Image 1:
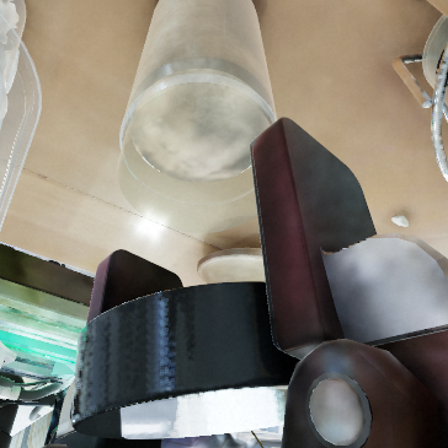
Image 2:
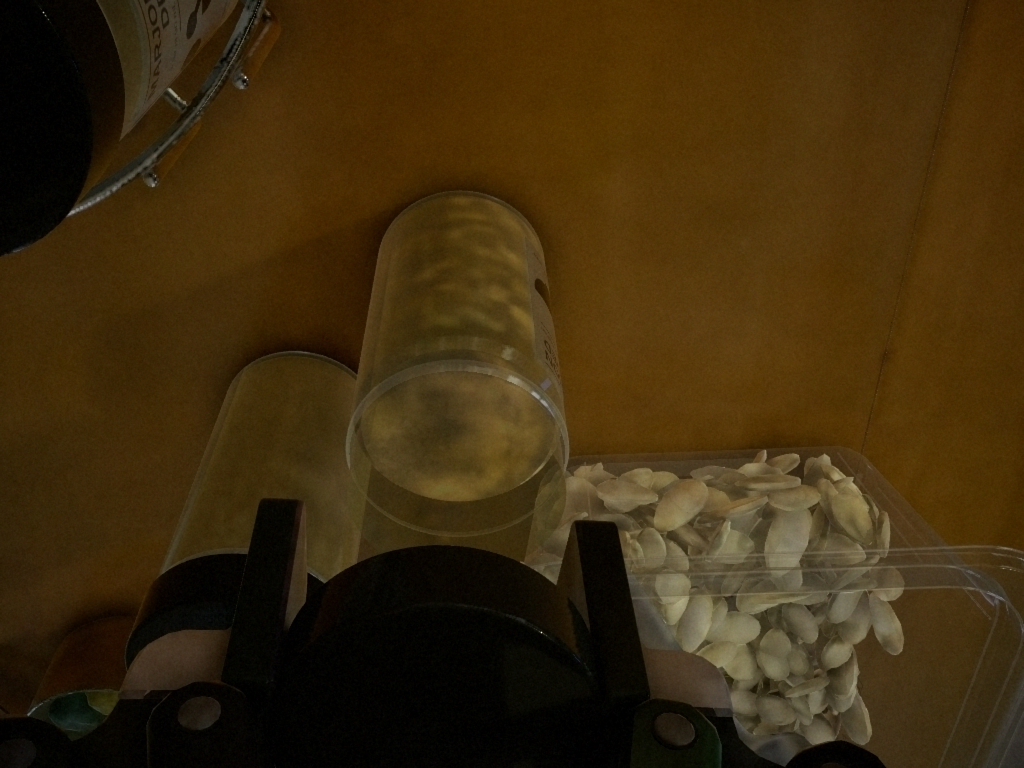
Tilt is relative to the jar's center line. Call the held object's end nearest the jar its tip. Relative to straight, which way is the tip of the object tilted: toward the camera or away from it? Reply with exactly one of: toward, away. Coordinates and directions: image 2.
away
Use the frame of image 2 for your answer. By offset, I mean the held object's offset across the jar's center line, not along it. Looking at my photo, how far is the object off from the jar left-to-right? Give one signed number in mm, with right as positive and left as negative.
-1.7 mm
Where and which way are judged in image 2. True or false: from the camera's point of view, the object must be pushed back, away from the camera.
True
